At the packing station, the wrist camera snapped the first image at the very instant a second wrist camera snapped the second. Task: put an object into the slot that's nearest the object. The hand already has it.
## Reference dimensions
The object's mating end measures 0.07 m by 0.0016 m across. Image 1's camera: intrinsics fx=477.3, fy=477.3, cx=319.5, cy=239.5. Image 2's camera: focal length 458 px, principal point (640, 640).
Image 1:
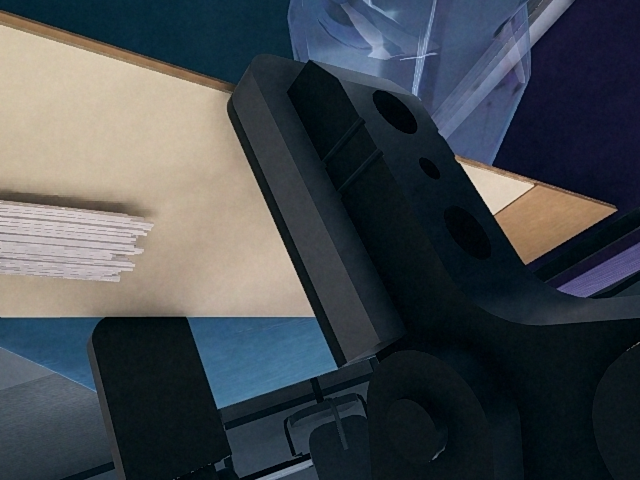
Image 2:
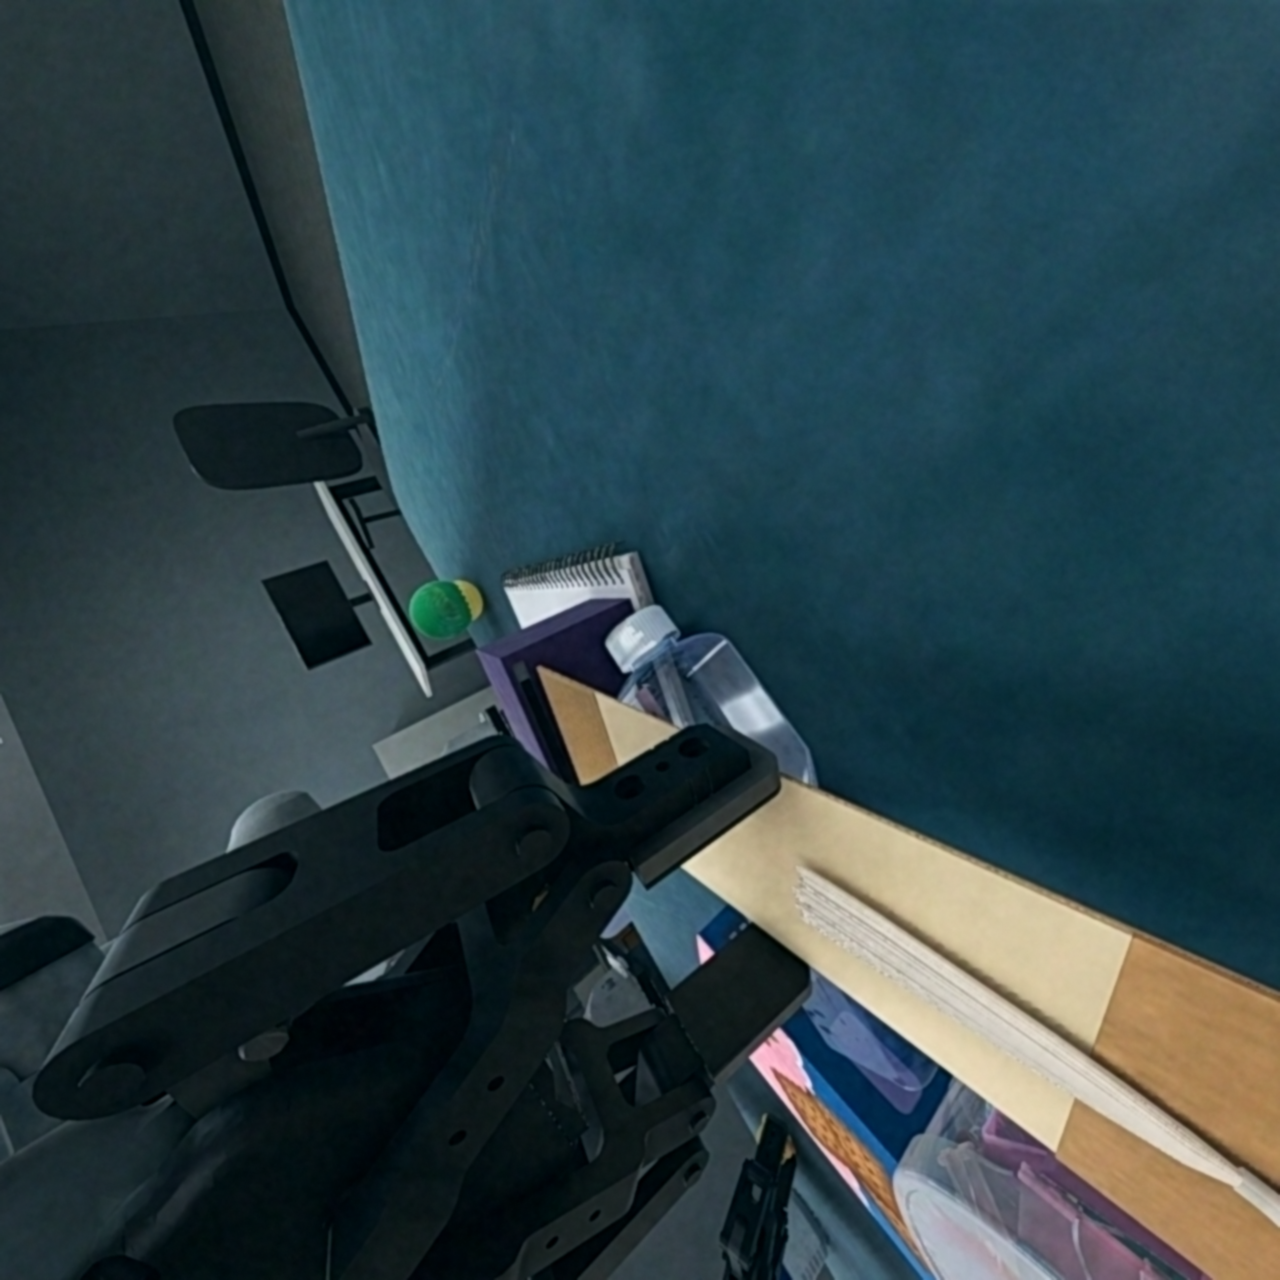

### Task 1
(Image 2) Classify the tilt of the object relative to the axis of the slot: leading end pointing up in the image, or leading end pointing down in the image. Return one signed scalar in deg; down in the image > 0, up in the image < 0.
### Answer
-7
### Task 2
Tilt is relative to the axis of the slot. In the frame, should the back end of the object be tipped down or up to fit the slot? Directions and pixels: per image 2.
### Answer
up
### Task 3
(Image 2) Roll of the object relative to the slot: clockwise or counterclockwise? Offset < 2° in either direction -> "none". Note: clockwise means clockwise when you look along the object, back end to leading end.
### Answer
none
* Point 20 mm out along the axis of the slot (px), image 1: (522, 268)
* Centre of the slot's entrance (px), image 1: (561, 263)
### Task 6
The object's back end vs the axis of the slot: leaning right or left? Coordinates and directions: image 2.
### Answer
Right
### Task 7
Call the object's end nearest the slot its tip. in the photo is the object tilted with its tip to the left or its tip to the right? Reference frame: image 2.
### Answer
left
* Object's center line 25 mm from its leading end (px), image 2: (595, 754)
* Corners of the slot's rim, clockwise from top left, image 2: (519, 682), (529, 677), (586, 810), (578, 816)
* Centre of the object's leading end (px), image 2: (563, 733)
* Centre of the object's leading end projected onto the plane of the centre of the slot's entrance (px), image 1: (533, 267)
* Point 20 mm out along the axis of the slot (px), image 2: (572, 762)
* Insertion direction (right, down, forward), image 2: [-0.53, -0.07, 0.84]
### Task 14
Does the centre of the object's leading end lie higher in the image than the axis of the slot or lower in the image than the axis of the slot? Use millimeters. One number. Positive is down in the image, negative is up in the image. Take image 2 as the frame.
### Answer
-10.0
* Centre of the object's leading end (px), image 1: (514, 269)
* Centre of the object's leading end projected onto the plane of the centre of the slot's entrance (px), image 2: (554, 728)
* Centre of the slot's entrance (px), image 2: (554, 749)
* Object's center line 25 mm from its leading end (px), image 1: (467, 264)
